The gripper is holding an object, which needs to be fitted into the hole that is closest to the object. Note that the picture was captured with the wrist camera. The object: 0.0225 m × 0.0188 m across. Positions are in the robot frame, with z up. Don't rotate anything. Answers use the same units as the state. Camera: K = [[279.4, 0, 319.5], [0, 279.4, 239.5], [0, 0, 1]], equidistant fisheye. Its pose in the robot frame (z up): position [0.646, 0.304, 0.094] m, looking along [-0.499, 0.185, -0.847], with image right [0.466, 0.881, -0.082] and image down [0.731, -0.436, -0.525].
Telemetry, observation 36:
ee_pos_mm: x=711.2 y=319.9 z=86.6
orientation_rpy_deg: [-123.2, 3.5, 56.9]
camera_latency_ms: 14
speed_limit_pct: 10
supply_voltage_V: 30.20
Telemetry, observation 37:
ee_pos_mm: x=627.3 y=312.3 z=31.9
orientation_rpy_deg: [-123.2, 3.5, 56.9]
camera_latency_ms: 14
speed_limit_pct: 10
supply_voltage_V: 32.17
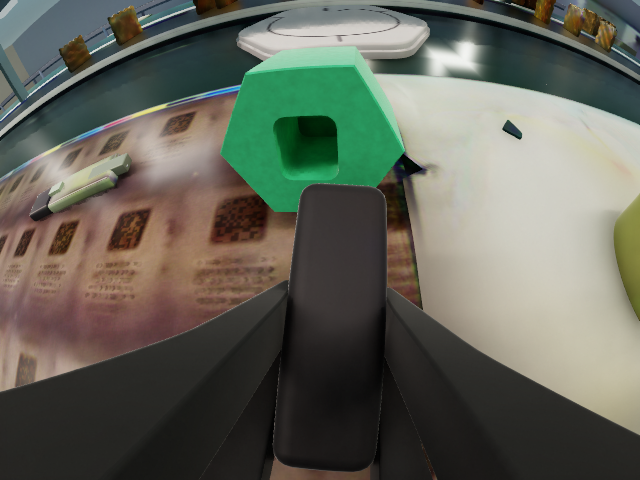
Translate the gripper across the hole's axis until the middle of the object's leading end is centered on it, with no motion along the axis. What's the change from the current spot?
x=-7.3 y=-10.4 z=1.2

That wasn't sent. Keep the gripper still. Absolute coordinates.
x=627.3 y=312.3 z=31.9

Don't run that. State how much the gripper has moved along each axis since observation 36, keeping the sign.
x=-83.9 y=-7.6 z=-54.7
